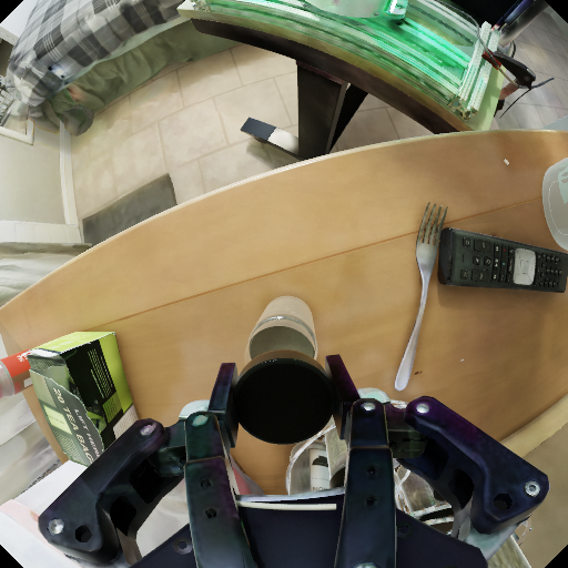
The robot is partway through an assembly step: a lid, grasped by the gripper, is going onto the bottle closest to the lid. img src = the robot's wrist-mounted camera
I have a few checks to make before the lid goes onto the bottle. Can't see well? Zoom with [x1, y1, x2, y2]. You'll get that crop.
[180, 300, 360, 480]
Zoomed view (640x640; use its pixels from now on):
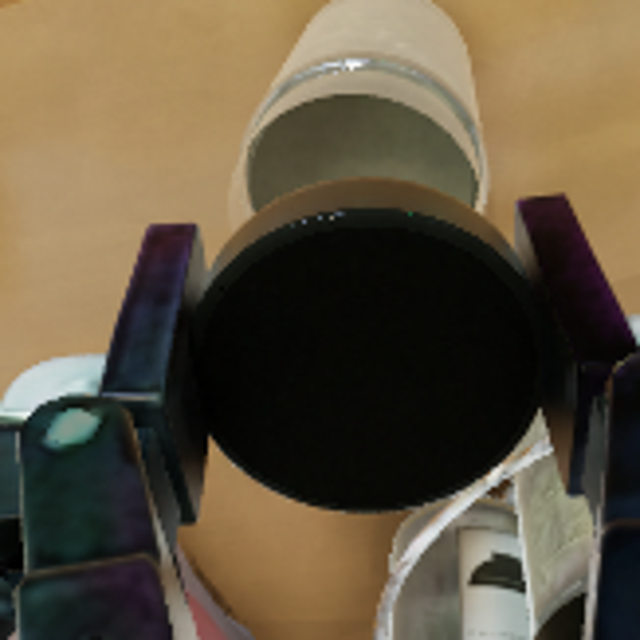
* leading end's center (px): x=367, y=332
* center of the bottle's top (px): x=360, y=187
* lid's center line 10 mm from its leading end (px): x=368, y=369
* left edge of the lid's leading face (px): x=199, y=309
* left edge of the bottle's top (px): x=249, y=169
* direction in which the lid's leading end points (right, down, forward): [-0.02, -0.08, 1.00]
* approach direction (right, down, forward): [0.06, -0.12, 0.99]
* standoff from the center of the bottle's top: 3.5 cm
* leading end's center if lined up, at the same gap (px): x=341, y=283
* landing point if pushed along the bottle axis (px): x=380, y=228
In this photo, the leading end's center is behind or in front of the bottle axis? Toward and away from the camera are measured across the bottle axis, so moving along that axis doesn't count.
behind
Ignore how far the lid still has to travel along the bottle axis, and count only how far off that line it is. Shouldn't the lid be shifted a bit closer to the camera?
Yes
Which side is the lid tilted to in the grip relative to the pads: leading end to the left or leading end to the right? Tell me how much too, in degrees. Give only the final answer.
right, 1°
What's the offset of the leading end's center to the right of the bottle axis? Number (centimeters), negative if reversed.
0.4
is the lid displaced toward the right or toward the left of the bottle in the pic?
toward the right
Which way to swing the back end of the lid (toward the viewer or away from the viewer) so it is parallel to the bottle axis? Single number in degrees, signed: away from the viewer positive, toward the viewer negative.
3
